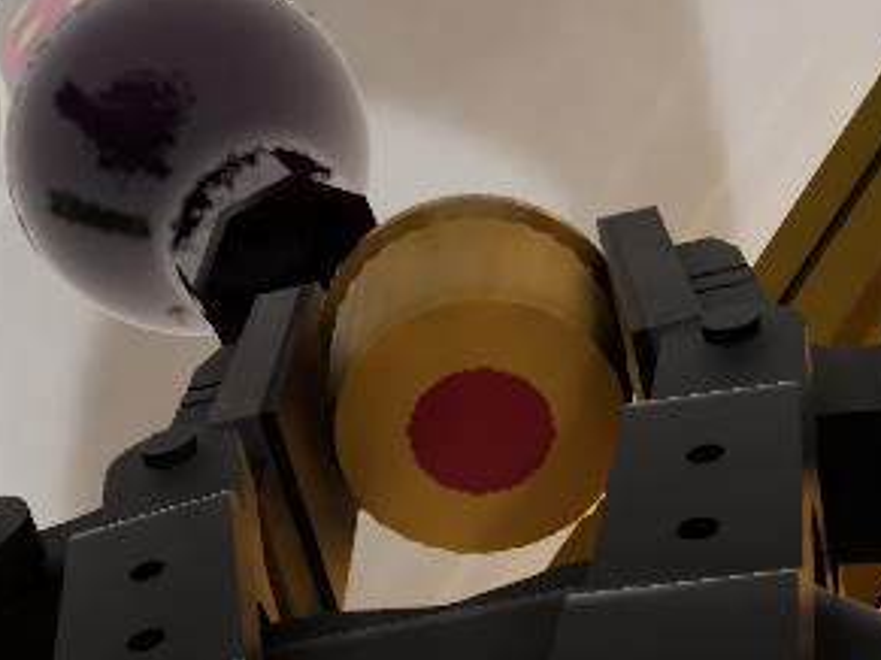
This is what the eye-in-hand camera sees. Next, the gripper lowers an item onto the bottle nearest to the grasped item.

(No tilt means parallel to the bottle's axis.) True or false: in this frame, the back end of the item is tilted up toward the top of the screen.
False
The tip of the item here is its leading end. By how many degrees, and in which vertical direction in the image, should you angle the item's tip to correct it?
7° down
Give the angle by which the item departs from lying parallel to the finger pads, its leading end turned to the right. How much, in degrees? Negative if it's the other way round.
-1
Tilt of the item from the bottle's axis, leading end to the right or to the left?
Right
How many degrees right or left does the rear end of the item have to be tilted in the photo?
18° right.
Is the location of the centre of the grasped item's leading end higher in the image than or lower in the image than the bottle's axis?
Higher
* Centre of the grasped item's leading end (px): [473, 337]
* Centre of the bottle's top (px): [296, 276]
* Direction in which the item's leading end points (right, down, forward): [-0.03, -0.47, 0.88]
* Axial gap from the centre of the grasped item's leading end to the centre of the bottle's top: 33.3 mm
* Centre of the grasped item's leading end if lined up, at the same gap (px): [371, 366]
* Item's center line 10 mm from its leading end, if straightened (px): [507, 369]
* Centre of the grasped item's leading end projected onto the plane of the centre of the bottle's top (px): [383, 253]
